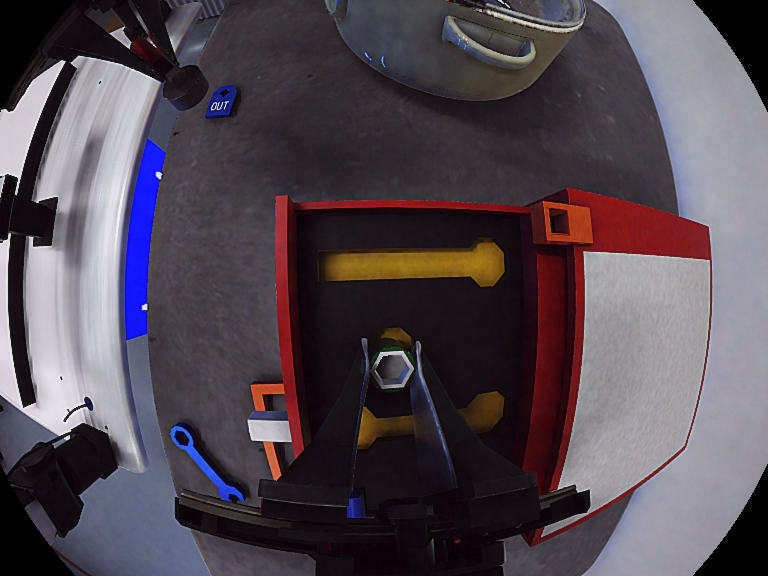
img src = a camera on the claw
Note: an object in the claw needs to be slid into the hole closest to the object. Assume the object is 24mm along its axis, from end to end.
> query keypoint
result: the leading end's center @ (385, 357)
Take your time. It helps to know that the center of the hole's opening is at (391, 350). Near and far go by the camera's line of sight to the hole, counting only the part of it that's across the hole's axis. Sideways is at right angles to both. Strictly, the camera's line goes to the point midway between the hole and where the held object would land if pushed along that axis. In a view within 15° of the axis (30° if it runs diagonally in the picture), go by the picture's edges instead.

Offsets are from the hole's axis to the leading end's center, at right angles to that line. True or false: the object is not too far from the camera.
False
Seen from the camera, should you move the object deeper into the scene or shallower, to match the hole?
Shallower
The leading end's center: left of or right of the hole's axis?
Left
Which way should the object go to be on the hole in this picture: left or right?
right
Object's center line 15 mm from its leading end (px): (389, 365)
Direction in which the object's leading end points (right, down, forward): [-0.12, 0.00, 0.99]
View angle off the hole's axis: 15.5°
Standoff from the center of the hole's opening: 0.7 mm
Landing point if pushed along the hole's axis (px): (385, 357)
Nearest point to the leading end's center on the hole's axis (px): (391, 350)
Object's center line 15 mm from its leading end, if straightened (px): (389, 365)
